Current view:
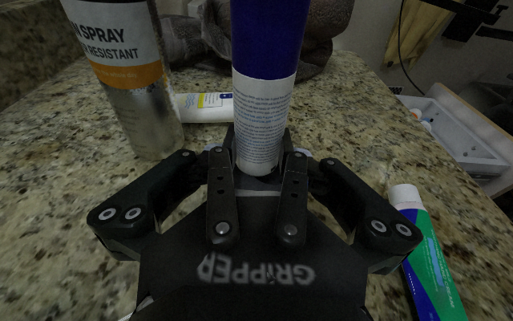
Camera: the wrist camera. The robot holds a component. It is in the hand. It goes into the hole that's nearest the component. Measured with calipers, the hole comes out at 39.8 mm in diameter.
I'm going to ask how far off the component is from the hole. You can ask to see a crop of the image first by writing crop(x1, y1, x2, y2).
crop(140, 0, 380, 240)
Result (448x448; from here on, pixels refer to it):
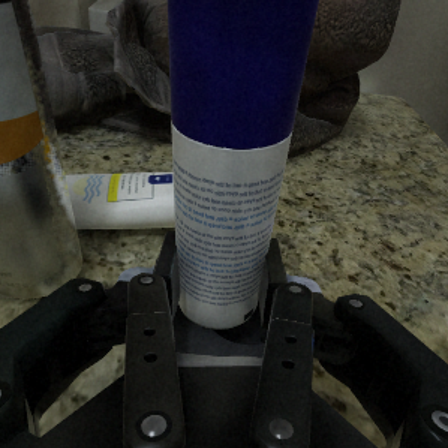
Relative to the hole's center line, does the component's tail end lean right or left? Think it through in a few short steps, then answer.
Bottom at [217, 301]
50 mm back along its center line: [224, 212]
If it were straight, that would be at [232, 212]
The difference has a component of 7.2 px left
At about 2.65 px/mm, that's 7.2 / 2.65 = 2.7 mm
Its tail end leans asin(2.7 / 50) = 3° that way, so its bottom points right
So: Left
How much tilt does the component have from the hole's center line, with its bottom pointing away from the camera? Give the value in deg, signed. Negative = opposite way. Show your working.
If it were straight, the component would be seen about 43° from end-on
It's seen about 42° from end-on
Its tail end leans 43 - 42 = 1° towards the camera, so its bottom points away from the camera
So: +1
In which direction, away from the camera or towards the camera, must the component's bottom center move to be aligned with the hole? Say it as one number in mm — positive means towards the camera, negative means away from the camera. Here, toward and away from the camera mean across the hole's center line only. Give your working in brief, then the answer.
Bottom at [217, 301], hole at [244, 310]
Gap along the axis ≈ 0.9 mm
Pushed straight in, it lands at [217, 302]
Its miss has a component of 1.9 px away from the camera
Scale that way ≈ 1.56 px/mm
Offset = 1.9 / 1.56 = 1.2 mm
So: +1.2
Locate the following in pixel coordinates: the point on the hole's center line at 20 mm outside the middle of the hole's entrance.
[252, 280]
